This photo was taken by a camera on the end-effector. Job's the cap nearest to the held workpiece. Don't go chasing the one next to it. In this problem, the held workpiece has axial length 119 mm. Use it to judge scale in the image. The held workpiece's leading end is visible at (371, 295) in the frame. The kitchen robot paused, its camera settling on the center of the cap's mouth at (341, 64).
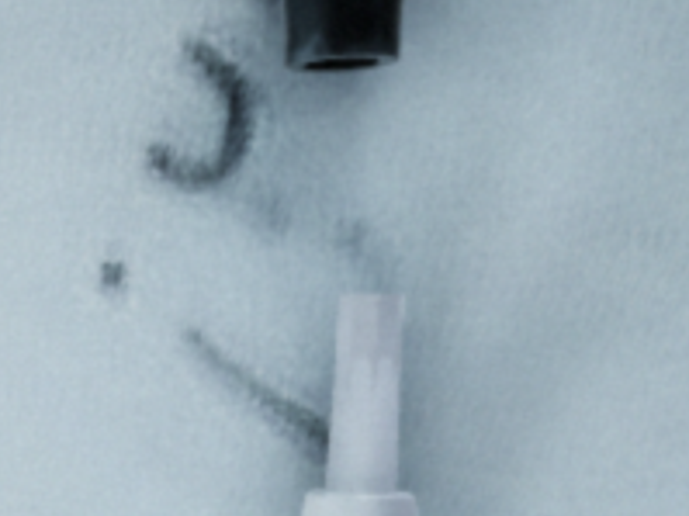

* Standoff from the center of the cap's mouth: 30.3 mm
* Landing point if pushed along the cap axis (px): (377, 59)
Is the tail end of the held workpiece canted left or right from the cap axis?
Left
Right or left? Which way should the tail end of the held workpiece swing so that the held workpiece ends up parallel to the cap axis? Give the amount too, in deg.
Right, 2.1°
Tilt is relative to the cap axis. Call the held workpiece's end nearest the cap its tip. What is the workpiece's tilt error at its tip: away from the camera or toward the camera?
The tip is off by 6.2° away from the camera.
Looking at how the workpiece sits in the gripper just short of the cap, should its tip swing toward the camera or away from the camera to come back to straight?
Its tip should swing 6.2° toward the camera.
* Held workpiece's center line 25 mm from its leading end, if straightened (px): (367, 473)
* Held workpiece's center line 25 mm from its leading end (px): (361, 476)
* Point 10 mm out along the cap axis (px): (340, 143)
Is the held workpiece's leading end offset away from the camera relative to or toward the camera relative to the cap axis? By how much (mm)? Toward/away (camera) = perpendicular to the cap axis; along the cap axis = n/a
Can't tell exactly from this view: somewhere between 8.0 mm toward and 5.0 mm away. A closer look or another angle would help.
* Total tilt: 6.6°
